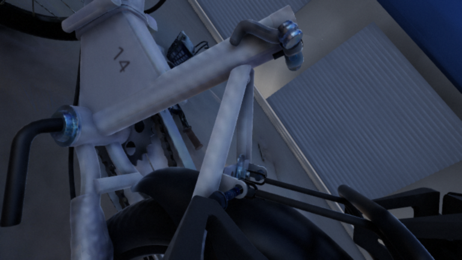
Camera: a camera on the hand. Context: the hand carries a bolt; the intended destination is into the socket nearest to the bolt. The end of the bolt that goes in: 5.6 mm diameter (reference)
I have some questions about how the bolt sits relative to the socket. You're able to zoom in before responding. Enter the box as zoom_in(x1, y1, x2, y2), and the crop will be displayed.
zoom_in(190, 130, 290, 230)
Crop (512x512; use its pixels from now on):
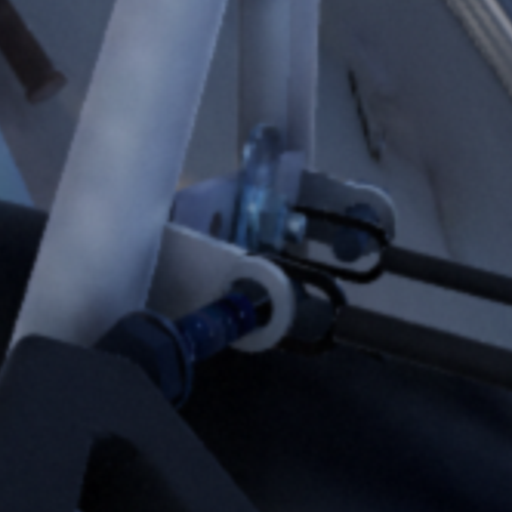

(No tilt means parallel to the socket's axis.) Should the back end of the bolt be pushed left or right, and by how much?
Right, 17°

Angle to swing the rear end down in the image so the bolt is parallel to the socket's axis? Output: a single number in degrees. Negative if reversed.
-6

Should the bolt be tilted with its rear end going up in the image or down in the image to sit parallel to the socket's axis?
Up
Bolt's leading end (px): (237, 313)
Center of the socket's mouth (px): (246, 306)
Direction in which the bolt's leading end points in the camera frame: [0.60, -0.07, 0.80]
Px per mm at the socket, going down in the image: 7.7
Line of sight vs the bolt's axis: 41°
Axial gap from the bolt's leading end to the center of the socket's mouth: 3.4 mm
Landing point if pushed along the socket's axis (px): (246, 307)
